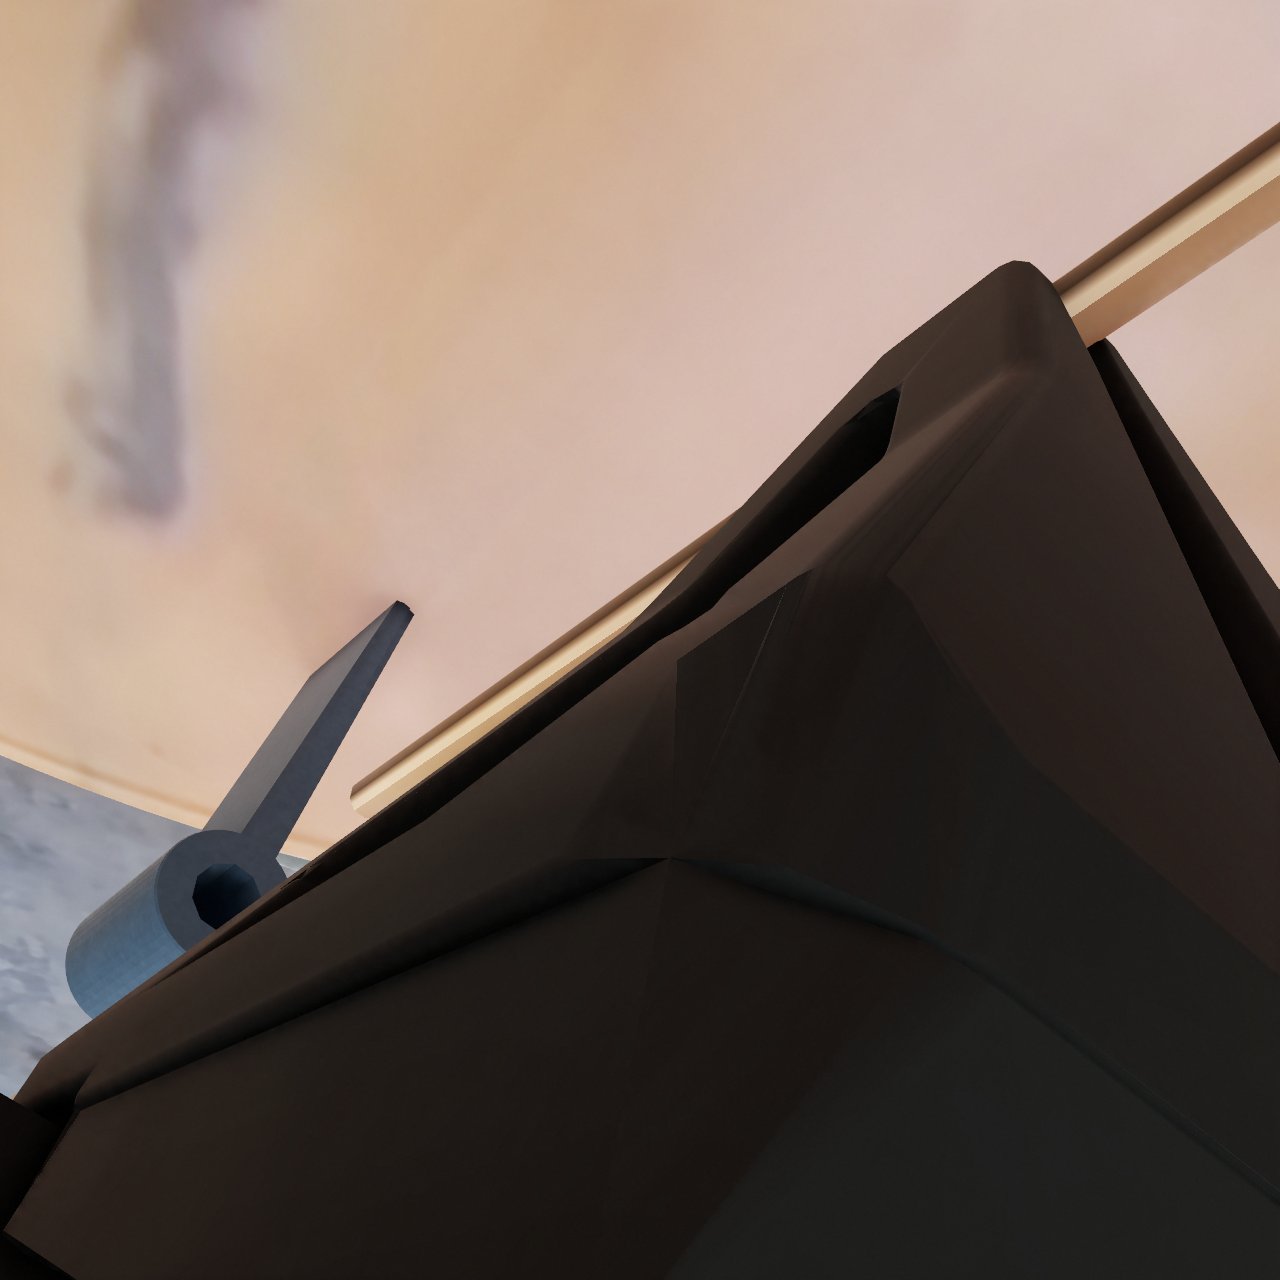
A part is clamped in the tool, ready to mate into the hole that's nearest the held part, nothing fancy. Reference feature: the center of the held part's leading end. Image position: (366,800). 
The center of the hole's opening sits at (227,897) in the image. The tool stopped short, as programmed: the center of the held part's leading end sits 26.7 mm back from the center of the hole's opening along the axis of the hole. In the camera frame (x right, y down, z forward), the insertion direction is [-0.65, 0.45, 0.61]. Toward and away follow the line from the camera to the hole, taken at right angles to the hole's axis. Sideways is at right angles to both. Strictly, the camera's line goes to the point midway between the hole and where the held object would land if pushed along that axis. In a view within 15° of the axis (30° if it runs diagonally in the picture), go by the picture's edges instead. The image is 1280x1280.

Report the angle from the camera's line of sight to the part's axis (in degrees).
29°
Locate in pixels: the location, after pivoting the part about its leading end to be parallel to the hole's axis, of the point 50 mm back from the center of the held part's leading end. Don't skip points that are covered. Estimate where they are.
(596,634)
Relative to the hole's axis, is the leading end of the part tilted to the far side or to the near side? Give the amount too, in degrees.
Far side, 11°
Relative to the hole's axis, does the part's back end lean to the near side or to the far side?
Near side
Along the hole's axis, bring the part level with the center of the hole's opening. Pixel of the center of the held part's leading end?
(272,868)
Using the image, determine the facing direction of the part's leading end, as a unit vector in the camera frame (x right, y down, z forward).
[-0.56, 0.37, 0.74]
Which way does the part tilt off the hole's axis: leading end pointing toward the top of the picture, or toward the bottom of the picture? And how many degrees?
Up, 1°
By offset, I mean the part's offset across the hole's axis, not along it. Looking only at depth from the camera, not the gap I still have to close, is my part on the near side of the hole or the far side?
It's on the far side.
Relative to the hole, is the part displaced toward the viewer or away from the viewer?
Away from the viewer
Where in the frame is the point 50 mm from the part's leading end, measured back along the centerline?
(552,672)
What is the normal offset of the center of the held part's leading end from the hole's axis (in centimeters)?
0.9 cm
